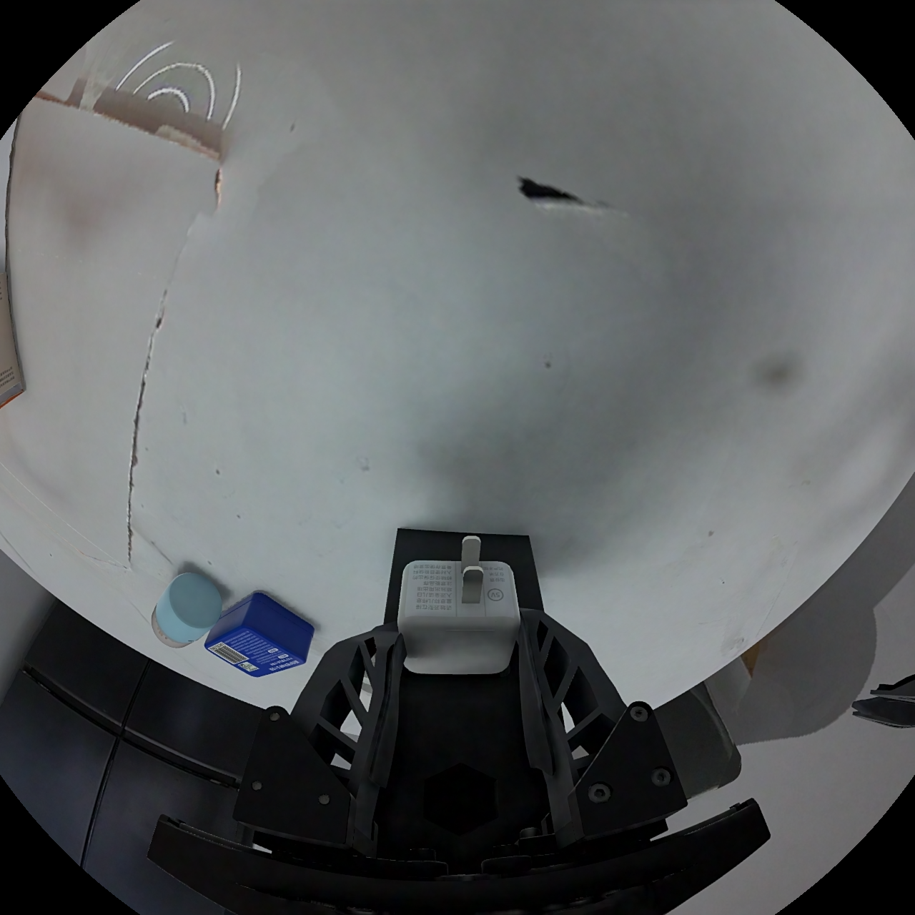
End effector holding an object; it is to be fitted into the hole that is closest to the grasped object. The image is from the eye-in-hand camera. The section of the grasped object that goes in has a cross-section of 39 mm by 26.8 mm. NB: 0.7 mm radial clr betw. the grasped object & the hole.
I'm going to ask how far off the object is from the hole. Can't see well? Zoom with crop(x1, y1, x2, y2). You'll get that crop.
crop(350, 530, 560, 740)
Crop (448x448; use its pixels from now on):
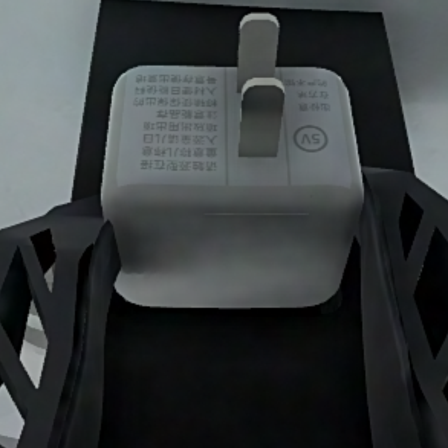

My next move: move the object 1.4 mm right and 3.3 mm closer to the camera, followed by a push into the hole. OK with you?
No. That move goes the wrong way. Tilt the object's tail end 3 deg right, pivoting on its leading end. Shift the object 1.4 mm right and 3.3 mm farther from the camera. Then push it straight in.

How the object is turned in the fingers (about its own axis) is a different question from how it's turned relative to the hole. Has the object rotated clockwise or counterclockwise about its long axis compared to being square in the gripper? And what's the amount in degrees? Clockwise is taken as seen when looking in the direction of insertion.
1 deg clockwise

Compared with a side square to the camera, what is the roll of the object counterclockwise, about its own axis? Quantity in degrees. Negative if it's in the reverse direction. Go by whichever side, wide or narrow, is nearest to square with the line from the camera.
+4
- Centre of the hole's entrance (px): [233, 248]
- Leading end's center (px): [225, 251]
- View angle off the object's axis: 31 deg
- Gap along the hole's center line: 4.3 mm
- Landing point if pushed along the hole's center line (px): [223, 261]
